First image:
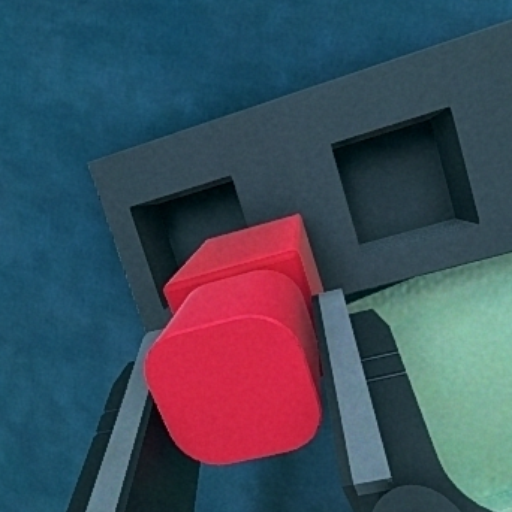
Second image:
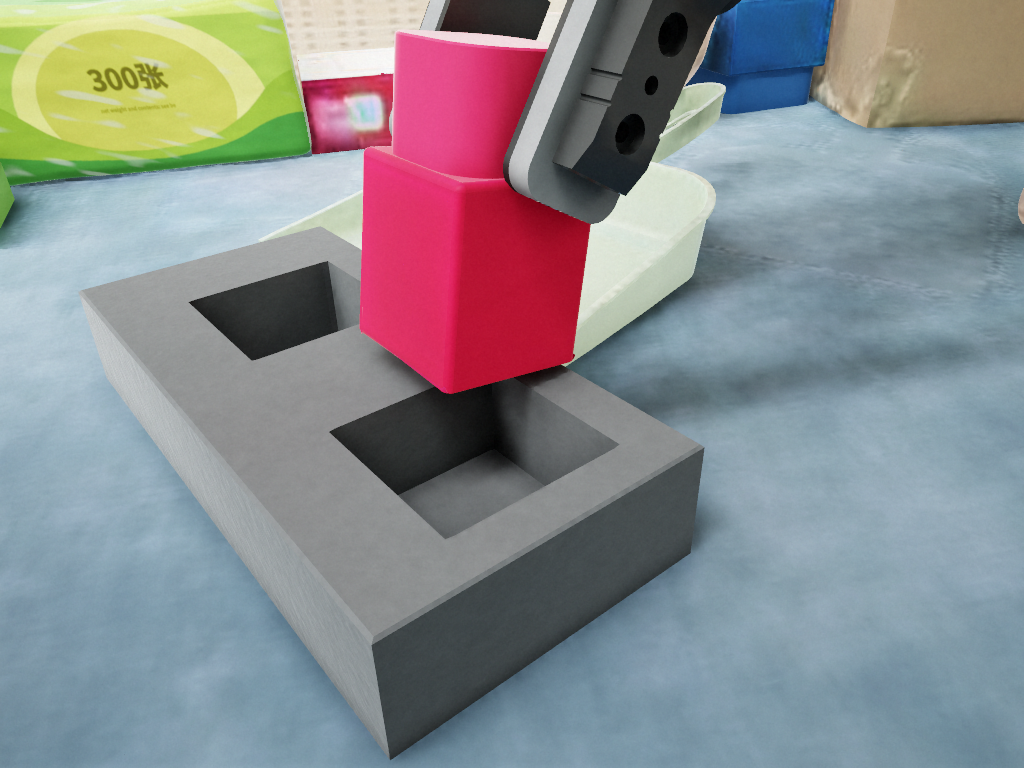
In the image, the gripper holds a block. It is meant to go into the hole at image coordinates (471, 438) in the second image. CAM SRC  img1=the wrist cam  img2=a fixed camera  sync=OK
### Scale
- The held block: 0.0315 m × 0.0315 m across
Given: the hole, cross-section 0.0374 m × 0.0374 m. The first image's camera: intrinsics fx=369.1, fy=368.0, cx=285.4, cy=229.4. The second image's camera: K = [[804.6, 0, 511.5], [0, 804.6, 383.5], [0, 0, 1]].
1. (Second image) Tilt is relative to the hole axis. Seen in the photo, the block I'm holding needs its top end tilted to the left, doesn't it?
Yes
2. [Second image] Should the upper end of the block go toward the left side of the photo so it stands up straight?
Yes
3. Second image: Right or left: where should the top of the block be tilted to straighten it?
left
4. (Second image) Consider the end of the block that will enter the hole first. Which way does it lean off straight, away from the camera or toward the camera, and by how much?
Toward the camera, 5.2°
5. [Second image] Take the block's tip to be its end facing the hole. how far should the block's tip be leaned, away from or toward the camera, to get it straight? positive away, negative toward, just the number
+5.2°
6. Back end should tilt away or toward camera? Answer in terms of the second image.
toward
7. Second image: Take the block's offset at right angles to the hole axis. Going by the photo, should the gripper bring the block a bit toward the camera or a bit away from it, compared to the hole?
A bit toward the camera, 25.9 mm.
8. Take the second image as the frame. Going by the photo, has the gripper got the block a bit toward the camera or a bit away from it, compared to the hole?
A bit away from the camera, 25.9 mm.
